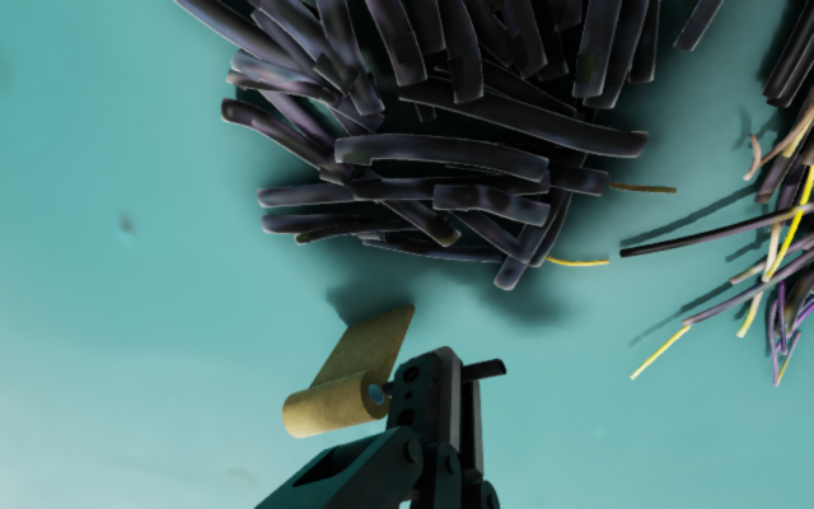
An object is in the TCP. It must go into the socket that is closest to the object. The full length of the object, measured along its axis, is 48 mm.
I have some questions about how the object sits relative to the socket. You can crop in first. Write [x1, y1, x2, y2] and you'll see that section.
[320, 320, 450, 450]
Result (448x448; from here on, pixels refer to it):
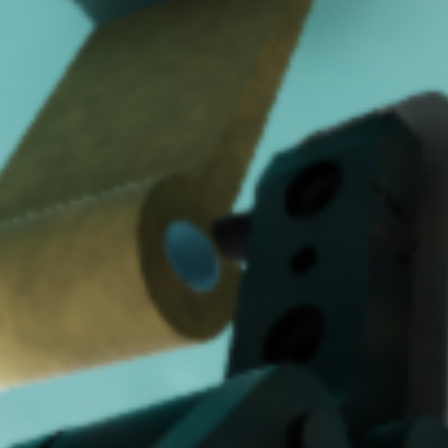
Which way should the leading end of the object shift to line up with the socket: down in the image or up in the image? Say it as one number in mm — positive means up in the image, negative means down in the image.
-0.6
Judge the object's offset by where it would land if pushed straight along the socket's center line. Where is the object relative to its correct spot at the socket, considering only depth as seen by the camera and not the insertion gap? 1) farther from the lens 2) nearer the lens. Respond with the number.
1
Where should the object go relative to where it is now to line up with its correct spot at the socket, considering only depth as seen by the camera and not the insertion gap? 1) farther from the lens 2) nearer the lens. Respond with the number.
2
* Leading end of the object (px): x=230, y=240
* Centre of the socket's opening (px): x=192, y=255
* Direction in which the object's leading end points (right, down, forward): [-0.80, 0.31, 0.51]
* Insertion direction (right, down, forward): [-0.81, 0.35, 0.48]
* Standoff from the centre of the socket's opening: 3.6 mm
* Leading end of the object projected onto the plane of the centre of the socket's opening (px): x=204, y=246
